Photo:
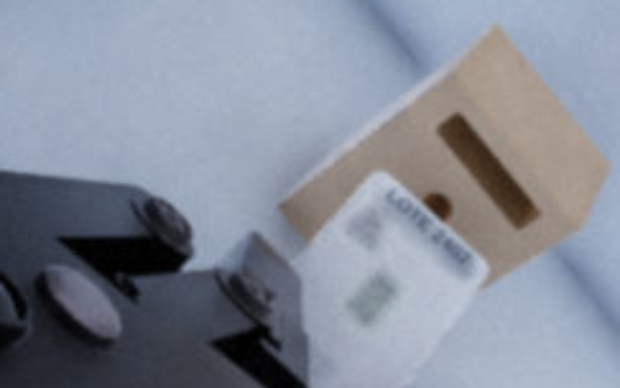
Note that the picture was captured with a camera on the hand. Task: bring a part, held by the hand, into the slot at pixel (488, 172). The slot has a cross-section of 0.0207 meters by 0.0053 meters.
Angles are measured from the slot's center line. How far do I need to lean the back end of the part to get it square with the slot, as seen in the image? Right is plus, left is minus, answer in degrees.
13°
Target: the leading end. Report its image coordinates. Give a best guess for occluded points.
[430, 222]
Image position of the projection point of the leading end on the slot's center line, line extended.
[430, 256]
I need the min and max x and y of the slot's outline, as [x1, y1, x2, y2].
[433, 111, 543, 231]
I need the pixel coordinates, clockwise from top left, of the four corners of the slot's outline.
[433, 129], [458, 111], [543, 214], [517, 231]
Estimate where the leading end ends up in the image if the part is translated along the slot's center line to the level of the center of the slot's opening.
[489, 140]
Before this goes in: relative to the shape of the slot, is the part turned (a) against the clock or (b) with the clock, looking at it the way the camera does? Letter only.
a
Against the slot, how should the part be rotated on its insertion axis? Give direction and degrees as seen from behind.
Clockwise 10°
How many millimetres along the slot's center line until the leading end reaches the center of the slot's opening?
28.1 mm
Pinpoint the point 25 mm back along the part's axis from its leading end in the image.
[322, 355]
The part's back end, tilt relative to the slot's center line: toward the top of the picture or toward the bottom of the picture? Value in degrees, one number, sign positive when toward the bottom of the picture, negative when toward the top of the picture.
+18
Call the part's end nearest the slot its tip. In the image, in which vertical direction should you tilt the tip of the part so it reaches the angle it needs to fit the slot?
Down
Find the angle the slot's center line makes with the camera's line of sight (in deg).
29°
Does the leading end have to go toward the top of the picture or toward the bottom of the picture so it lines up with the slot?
down
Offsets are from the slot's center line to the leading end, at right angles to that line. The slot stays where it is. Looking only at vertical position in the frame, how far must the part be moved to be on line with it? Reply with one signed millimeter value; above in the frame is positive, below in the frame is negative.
-5.2 mm
